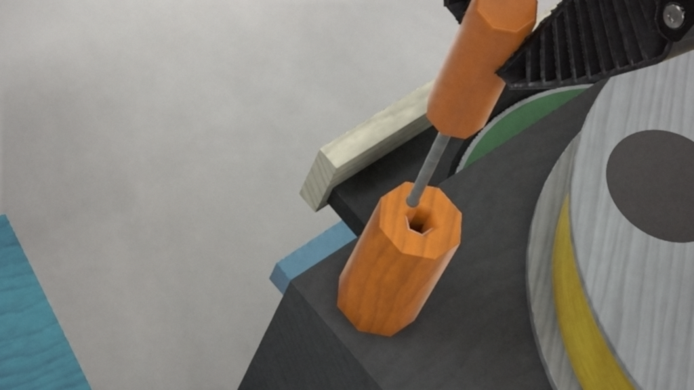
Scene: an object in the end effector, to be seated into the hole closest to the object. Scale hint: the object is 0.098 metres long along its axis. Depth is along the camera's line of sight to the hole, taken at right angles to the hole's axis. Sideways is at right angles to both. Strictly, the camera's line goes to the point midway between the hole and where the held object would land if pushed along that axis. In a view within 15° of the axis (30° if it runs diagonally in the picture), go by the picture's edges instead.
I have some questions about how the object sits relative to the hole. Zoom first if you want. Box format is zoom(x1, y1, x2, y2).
zoom(310, 110, 490, 290)
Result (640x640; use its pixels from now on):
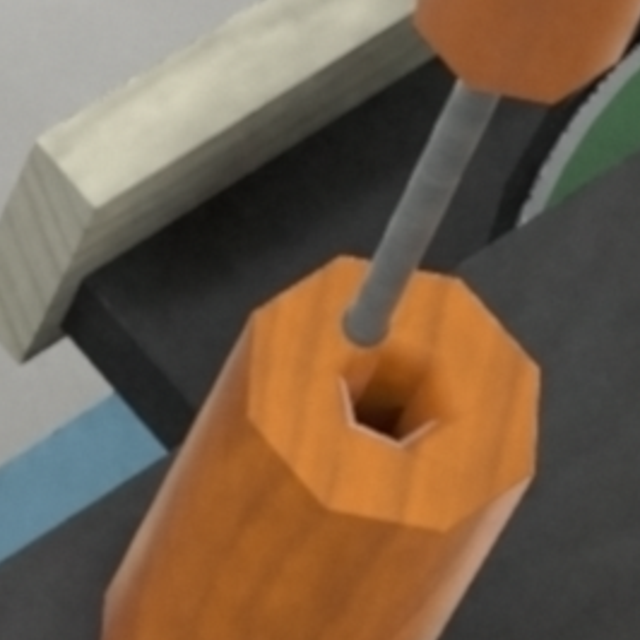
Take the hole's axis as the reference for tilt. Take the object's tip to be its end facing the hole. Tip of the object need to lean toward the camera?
Yes
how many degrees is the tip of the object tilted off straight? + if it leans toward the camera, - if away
-5°
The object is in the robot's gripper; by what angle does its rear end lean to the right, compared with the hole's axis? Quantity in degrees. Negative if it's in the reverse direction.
-1
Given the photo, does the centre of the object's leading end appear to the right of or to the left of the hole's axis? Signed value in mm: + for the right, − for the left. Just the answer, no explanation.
-4
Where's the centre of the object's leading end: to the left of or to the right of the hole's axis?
Left
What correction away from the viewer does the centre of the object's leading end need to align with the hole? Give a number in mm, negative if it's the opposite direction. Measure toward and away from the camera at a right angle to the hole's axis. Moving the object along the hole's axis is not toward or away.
7
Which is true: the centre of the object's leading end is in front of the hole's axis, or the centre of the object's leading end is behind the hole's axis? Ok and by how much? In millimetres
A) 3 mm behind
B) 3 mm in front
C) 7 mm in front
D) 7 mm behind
C
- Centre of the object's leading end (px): (360, 335)
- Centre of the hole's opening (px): (393, 392)
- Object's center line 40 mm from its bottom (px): (488, 69)
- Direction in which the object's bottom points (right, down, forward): [-0.19, 0.45, 0.87]
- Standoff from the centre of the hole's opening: 15 mm
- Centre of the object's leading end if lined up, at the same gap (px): (449, 292)
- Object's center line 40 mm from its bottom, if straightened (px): (520, 40)
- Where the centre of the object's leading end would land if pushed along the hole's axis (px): (306, 434)
